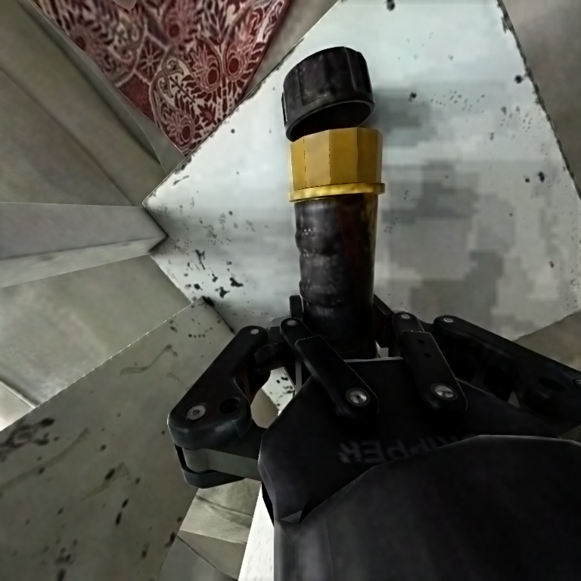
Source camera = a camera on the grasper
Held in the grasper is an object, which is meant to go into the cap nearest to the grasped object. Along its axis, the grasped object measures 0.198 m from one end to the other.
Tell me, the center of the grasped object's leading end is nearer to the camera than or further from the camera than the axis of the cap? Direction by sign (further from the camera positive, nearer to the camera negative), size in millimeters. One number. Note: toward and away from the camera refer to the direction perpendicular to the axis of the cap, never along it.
-25.8
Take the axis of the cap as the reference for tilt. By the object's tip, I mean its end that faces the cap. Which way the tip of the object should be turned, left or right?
It should be turned to the left.
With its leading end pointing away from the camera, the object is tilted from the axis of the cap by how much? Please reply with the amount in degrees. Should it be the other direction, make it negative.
-2
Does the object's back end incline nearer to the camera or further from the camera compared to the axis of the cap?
Further
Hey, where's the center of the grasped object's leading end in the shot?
(334, 143)
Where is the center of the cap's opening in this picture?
(328, 125)
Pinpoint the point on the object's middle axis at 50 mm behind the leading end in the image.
(336, 242)
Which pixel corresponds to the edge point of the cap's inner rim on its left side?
(290, 138)
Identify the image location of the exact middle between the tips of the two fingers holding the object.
(330, 305)
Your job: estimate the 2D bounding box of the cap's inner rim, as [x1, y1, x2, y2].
[290, 102, 370, 142]
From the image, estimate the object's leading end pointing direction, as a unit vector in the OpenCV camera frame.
[-0.08, -0.95, -0.30]
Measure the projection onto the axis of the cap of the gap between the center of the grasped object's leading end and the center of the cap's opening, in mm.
17.3 mm
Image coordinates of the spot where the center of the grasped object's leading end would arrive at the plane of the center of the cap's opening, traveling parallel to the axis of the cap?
(328, 105)
